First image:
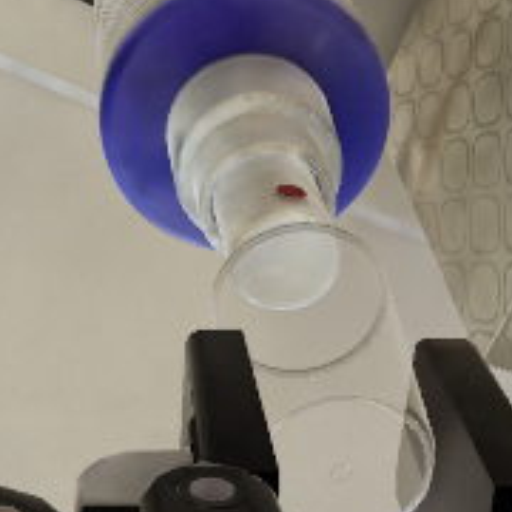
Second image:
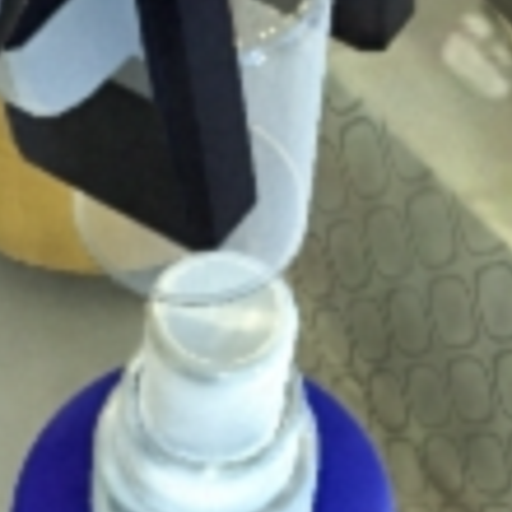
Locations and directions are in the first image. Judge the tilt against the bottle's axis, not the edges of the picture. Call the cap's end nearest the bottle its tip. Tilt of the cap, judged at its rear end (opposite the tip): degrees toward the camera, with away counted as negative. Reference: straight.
-2°
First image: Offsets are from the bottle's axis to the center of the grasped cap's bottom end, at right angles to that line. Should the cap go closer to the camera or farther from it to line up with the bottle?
Farther
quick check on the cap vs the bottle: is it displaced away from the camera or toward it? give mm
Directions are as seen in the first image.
toward the camera, 3.8 mm
